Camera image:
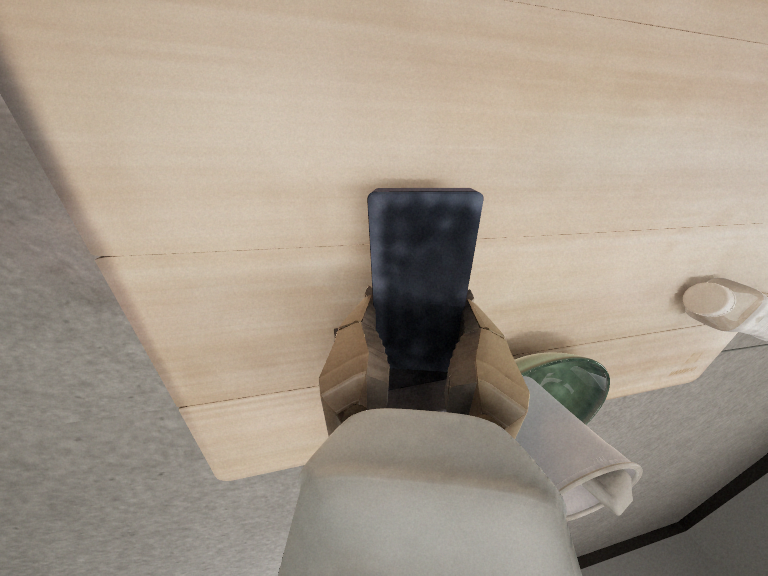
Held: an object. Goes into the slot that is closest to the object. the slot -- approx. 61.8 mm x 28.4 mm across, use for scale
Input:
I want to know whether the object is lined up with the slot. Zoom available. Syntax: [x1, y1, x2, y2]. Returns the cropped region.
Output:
[260, 170, 560, 470]
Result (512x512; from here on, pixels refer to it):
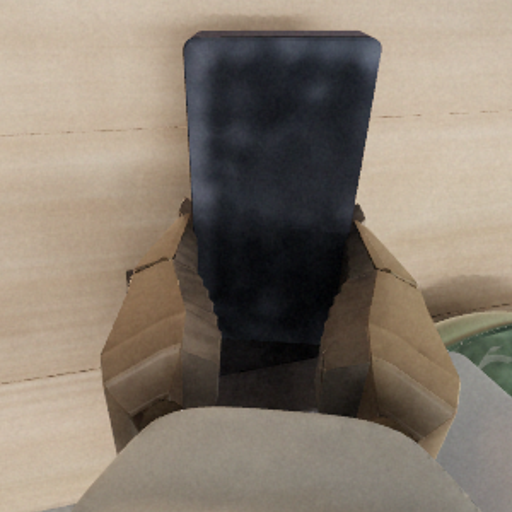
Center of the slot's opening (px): (263, 341)
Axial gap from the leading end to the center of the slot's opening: 4 mm
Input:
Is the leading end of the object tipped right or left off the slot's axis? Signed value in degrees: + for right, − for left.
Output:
1
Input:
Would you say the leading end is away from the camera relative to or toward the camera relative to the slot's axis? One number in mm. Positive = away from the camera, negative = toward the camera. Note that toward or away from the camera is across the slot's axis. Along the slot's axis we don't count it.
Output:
8
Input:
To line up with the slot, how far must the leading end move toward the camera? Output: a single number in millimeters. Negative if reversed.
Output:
8
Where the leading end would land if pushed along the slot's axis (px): (263, 329)
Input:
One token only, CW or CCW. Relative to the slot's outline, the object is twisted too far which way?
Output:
CW
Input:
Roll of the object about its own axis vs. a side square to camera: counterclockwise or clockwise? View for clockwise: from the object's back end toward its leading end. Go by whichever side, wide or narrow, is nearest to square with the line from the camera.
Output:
Counterclockwise
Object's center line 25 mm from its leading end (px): (266, 278)
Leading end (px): (263, 322)
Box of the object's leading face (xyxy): [201, 302, 327, 346]
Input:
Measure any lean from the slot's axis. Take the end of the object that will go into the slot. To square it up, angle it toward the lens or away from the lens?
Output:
Away from the lens
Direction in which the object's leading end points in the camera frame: [0.00, 0.90, 0.43]
